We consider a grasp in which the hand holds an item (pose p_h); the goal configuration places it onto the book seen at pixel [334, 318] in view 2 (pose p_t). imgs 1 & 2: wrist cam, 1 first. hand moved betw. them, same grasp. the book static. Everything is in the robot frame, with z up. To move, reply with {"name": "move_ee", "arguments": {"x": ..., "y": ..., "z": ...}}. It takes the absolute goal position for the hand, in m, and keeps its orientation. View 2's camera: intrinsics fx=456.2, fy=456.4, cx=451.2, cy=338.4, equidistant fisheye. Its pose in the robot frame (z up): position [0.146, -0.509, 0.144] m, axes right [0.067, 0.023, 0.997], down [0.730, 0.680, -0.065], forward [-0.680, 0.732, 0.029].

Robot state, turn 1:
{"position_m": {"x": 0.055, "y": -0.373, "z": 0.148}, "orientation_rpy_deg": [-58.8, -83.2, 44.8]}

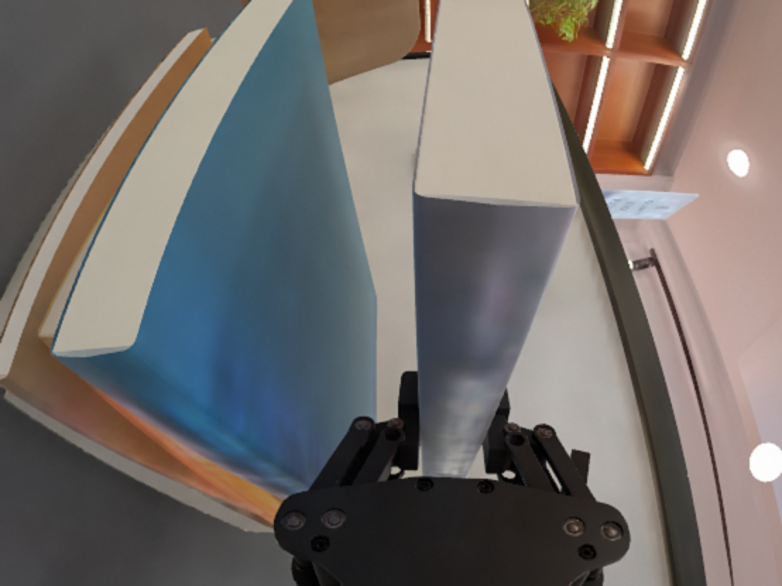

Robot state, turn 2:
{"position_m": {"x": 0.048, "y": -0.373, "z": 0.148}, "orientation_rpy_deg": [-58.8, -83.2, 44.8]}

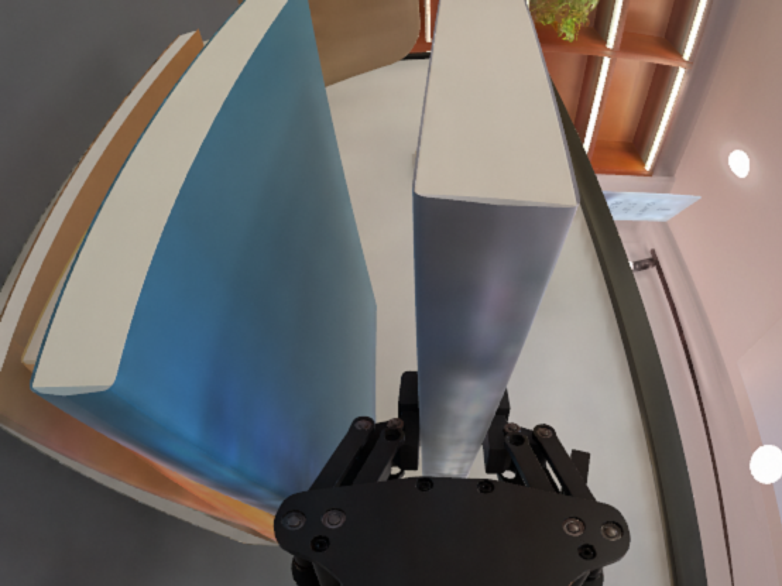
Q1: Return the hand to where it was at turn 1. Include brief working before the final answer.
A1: Now at {"x": 0.048, "y": -0.373, "z": 0.148}
Move by {"x": 0.007, "y": 0.000, "z": 0.000}
x: 0.048 + 0.007 = 0.055
y: -0.373 + 0.000 = -0.373
z: 0.148 + 0.000 = 0.148
So: {"name": "move_ee", "arguments": {"x": 0.055, "y": -0.373, "z": 0.148}}

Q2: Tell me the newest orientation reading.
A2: [-58.8, -83.2, 44.8]
